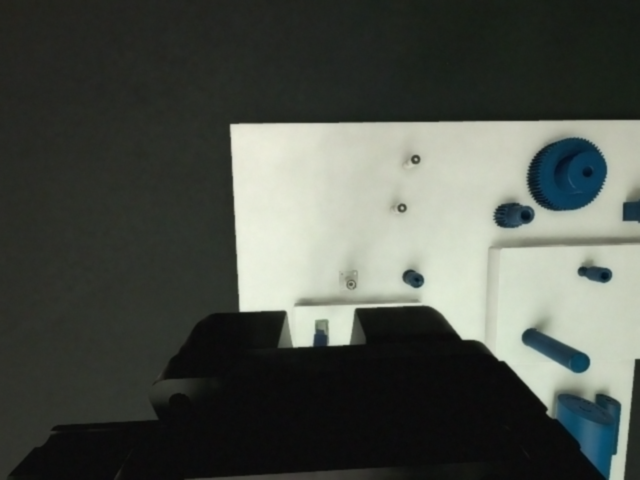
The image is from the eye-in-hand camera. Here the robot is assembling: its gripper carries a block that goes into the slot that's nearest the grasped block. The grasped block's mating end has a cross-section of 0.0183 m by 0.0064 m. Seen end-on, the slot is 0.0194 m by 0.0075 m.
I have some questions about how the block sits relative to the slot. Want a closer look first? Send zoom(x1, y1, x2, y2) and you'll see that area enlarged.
zoom(260, 280, 360, 380)
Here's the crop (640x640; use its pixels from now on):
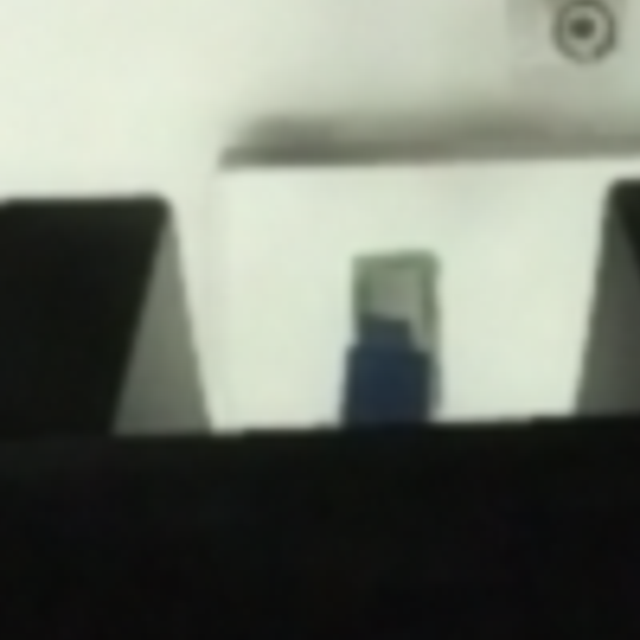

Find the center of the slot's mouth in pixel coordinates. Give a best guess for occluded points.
x=397, y=335

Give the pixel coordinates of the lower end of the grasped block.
x=375, y=391

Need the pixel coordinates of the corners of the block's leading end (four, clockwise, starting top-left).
x=358, y=313, x=412, y=319, x=392, y=468, x=339, y=462

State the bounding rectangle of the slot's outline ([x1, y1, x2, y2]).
[369, 267, 425, 402]

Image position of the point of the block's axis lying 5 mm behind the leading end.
x=376, y=414

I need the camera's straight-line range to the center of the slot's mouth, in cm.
21.1 cm

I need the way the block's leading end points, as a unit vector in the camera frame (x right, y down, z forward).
[-0.02, -0.06, 1.00]

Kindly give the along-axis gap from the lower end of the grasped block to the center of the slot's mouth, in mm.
30

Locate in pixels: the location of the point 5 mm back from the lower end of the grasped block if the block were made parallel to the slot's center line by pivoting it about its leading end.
x=376, y=415

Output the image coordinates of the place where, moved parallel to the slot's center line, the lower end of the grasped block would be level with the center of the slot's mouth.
x=370, y=275

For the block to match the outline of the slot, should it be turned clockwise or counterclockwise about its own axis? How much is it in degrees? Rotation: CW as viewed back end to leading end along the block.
8° counterclockwise

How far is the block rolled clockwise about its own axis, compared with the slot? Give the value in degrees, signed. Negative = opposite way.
8

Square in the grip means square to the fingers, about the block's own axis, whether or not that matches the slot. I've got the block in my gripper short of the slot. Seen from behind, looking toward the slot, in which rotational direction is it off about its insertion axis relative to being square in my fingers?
Clockwise

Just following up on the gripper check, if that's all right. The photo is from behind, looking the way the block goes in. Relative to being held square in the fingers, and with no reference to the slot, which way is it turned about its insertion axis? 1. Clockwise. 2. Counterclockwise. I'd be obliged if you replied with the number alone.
1

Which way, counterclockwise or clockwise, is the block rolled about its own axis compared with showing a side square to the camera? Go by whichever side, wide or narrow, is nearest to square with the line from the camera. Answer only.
clockwise

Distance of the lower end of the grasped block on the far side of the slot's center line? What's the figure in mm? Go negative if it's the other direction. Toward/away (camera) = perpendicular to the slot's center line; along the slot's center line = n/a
-9

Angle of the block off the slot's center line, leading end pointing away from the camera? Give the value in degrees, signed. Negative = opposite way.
1
